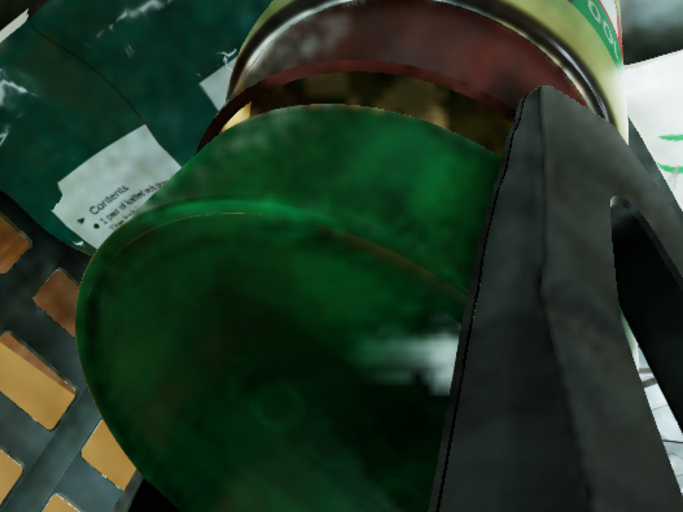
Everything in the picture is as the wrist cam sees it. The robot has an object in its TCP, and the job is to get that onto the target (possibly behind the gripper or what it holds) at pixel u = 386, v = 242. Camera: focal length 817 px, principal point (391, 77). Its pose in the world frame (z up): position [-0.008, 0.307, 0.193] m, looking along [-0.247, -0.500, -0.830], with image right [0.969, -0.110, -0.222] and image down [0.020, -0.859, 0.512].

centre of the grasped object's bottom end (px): (381, 320)
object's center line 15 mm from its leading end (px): (337, 408)
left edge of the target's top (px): (188, 176)
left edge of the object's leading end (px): (167, 221)
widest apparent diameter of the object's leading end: 506 px
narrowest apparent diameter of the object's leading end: 345 px
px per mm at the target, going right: 7.1
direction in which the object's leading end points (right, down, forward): [0.34, -0.45, 0.83]
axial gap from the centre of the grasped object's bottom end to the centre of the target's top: 9.1 mm
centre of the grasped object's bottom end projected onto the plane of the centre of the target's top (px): (396, 272)
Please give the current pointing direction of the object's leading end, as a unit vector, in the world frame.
[0.12, -0.07, -0.99]
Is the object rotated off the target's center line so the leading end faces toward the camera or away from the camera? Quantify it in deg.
away, 1 deg
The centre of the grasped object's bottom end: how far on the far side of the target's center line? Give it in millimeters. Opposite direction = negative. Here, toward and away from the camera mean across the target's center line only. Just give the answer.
5.0
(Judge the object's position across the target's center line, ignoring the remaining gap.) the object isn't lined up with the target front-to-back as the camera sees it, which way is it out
back, away from the camera
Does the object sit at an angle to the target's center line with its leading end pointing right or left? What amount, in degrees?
right, 8 deg
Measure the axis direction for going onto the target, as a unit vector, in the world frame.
[0.00, 0.00, -1.00]
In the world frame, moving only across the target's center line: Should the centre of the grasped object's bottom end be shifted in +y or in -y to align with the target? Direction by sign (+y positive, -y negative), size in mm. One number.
5.6
